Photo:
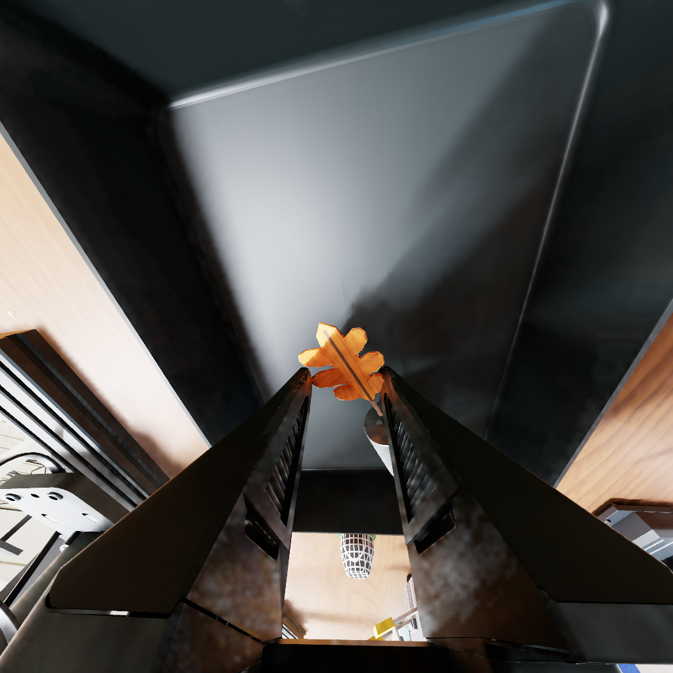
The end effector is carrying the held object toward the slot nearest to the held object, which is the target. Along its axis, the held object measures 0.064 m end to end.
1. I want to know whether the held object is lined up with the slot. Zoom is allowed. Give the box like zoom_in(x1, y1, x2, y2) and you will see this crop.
zoom_in(320, 350, 420, 450)
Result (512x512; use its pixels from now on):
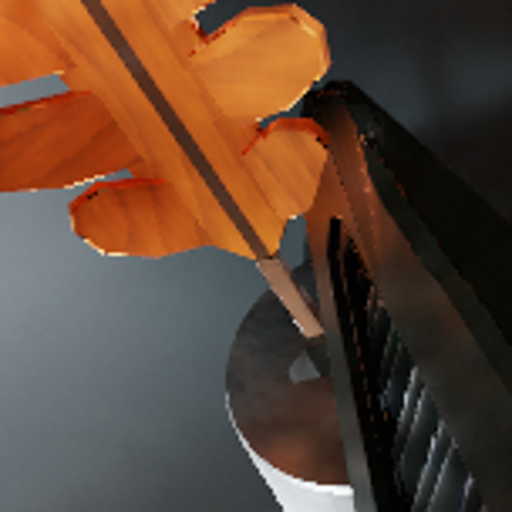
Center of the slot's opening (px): (354, 352)
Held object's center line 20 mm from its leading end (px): (234, 209)
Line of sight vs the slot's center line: 41°
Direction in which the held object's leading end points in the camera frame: [0.50, 0.76, 0.40]
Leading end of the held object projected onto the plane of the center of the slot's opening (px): (318, 334)
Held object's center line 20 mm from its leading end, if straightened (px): (244, 198)
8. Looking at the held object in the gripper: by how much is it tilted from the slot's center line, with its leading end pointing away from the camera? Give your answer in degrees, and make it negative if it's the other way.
+2
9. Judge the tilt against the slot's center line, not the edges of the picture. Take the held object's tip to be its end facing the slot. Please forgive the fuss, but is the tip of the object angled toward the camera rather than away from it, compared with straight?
No
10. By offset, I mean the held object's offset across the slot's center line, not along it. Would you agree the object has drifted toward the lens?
No
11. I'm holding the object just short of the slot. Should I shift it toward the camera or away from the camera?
I should shift it toward the camera.
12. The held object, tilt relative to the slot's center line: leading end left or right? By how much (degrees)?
4° right
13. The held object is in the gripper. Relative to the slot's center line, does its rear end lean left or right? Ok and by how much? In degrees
4° left
